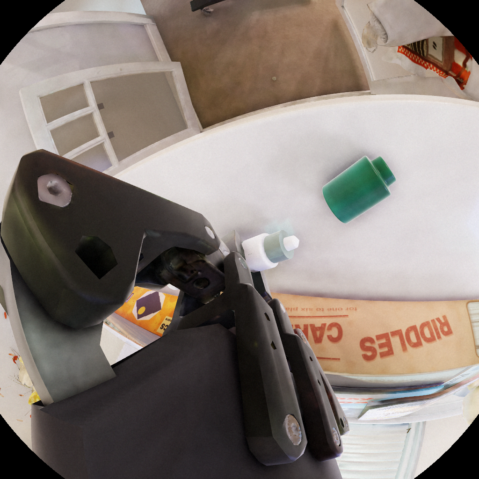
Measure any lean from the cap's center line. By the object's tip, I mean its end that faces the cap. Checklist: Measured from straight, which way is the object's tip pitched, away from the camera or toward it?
The tip is pitched 9.4° away from the camera.
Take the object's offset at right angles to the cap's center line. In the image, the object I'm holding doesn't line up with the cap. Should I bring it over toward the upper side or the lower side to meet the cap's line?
upper
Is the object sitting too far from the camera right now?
No
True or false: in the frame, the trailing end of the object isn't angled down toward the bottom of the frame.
True
